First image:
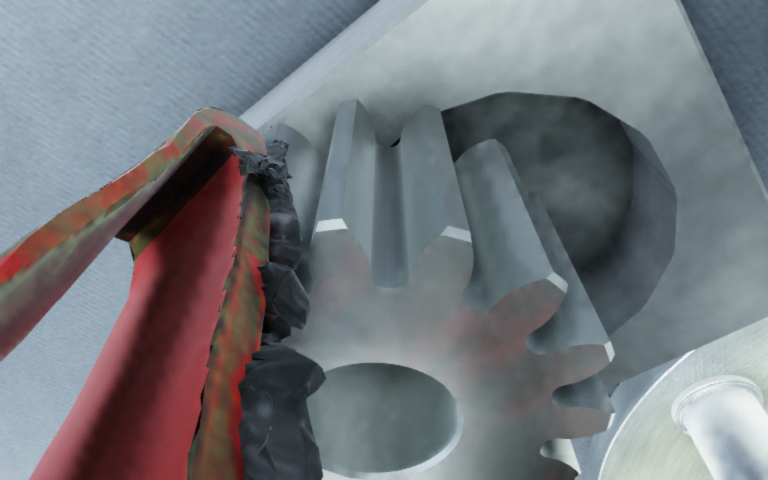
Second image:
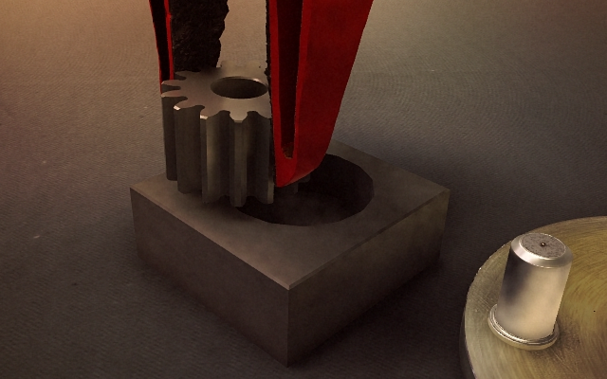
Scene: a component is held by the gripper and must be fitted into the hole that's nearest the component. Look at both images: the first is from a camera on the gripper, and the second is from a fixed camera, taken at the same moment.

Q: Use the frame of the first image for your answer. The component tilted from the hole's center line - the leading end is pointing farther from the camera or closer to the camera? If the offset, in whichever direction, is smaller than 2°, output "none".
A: none
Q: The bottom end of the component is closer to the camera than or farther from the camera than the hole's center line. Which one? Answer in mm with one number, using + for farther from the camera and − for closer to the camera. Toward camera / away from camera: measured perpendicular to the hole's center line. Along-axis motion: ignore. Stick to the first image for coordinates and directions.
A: -5
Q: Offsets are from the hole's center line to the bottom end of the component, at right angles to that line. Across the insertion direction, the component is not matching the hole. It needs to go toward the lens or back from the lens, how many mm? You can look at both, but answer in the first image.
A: Back from the lens, 5 mm.
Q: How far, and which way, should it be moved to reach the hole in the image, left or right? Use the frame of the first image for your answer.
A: 17 mm right
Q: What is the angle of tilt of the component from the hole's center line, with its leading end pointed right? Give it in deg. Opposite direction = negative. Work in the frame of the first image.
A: -1
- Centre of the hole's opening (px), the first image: (505, 254)
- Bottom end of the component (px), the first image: (376, 258)
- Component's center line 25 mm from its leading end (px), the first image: (373, 420)
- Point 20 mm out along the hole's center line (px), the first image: (536, 359)
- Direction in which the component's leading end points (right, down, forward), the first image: [0.00, -0.55, 0.84]
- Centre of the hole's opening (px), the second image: (298, 184)
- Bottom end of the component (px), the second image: (239, 169)
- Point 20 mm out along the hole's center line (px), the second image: (300, 122)
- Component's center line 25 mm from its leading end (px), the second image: (239, 89)
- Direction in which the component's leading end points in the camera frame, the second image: [-0.06, 0.85, 0.52]
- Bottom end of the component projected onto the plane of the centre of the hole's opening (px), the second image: (239, 183)
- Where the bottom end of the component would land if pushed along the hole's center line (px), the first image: (378, 239)
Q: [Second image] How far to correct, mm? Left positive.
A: -18 mm
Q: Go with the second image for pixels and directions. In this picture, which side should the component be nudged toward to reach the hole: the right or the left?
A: It should be nudged toward the right.
